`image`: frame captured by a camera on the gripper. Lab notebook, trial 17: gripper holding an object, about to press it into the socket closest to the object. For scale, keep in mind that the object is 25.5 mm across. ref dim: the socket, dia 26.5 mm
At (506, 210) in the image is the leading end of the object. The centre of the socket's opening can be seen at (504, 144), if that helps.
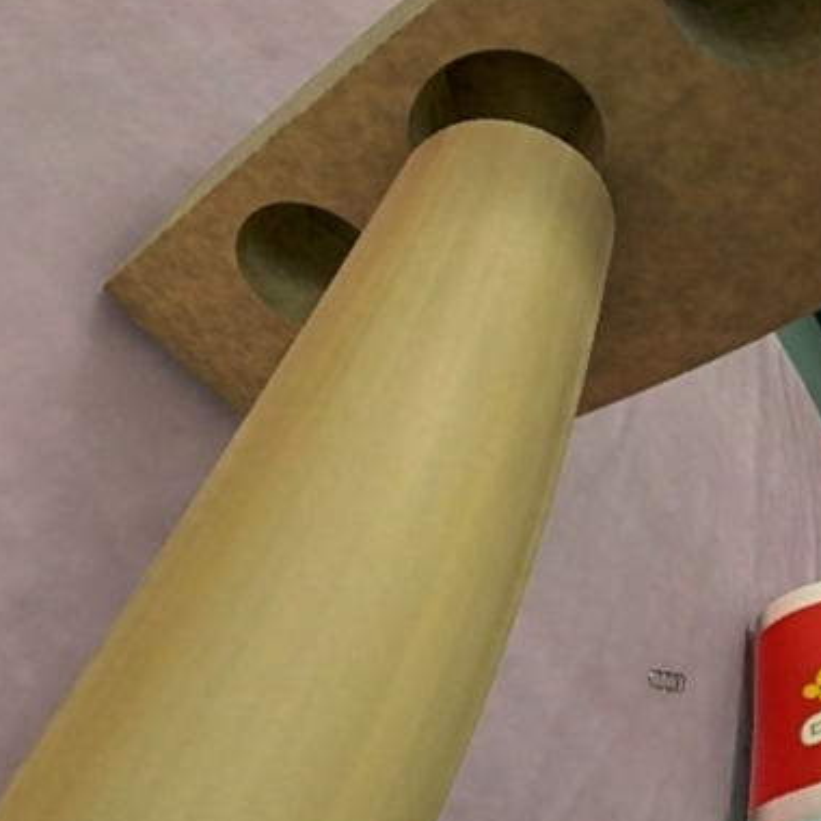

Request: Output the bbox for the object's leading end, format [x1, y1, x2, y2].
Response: [402, 114, 615, 290]

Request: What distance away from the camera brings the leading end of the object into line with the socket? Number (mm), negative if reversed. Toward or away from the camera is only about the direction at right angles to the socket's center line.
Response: -0.6

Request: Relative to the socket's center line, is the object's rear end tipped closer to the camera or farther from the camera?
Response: farther

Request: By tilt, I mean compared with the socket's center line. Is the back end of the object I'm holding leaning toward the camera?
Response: No.

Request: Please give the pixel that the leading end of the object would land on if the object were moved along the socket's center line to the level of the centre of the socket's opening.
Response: (519, 152)

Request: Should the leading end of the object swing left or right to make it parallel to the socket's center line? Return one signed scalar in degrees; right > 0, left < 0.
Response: -5

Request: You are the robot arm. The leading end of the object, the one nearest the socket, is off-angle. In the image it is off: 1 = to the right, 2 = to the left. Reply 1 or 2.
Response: 1

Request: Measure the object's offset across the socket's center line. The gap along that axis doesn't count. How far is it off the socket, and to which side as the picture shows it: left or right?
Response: 2.2 mm to the right

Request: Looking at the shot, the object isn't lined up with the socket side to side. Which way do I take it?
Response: Left

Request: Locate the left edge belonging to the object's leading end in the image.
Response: (403, 177)

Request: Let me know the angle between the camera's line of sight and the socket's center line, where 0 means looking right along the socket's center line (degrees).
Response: 29°

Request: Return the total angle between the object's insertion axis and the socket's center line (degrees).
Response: 8°
